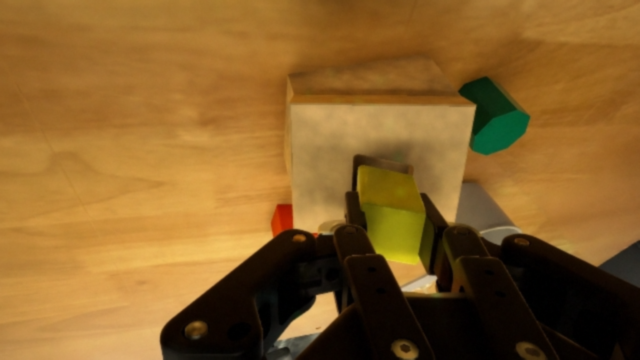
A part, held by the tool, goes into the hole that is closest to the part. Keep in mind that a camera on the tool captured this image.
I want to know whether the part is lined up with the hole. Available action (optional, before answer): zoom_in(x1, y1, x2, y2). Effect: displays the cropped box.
zoom_in(350, 130, 500, 280)
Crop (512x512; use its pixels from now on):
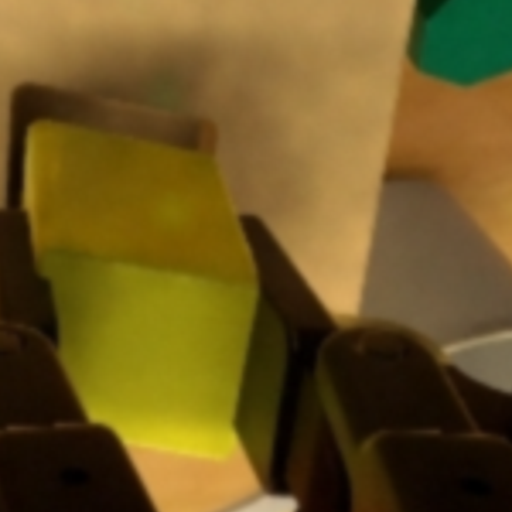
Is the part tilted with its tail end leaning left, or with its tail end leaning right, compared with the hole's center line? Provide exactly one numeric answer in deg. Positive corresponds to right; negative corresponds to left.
-2
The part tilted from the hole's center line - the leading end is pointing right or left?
right
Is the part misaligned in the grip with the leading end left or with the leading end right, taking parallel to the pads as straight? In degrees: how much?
right, 2°
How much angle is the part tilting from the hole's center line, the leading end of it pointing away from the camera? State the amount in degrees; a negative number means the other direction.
-5
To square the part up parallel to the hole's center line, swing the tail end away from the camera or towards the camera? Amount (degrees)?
towards, 5°
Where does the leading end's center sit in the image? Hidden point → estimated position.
(114, 217)
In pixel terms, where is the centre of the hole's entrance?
(108, 195)
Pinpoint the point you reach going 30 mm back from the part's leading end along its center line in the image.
(139, 340)
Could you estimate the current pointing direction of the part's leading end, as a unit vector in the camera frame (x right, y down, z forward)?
[0.05, -0.50, 0.87]
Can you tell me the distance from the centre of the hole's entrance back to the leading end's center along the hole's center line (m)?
0.0083 m
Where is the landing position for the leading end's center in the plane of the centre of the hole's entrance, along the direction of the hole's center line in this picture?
(107, 194)
